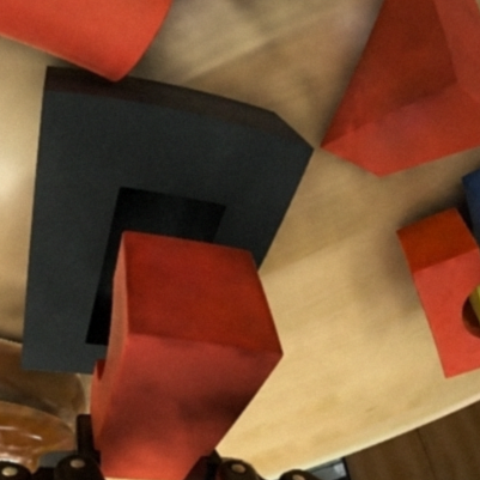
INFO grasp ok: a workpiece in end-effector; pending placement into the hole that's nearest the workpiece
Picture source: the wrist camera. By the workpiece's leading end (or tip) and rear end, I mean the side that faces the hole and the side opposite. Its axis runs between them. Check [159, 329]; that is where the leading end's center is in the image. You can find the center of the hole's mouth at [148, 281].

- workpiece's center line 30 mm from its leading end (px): [165, 406]
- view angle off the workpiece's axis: 48°
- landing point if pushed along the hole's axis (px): [148, 274]

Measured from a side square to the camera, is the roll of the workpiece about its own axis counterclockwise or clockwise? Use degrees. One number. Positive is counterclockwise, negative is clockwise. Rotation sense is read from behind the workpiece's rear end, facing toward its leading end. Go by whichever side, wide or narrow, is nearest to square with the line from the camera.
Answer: -17

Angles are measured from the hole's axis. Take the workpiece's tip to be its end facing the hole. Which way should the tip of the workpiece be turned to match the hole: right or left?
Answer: Left

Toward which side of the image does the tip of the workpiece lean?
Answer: Right

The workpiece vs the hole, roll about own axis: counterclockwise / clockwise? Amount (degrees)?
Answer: counterclockwise, 3°

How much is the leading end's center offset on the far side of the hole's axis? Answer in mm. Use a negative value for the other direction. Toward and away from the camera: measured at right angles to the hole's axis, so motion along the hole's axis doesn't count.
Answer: -3.2

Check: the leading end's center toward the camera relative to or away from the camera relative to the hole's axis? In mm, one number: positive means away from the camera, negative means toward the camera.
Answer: -3.2
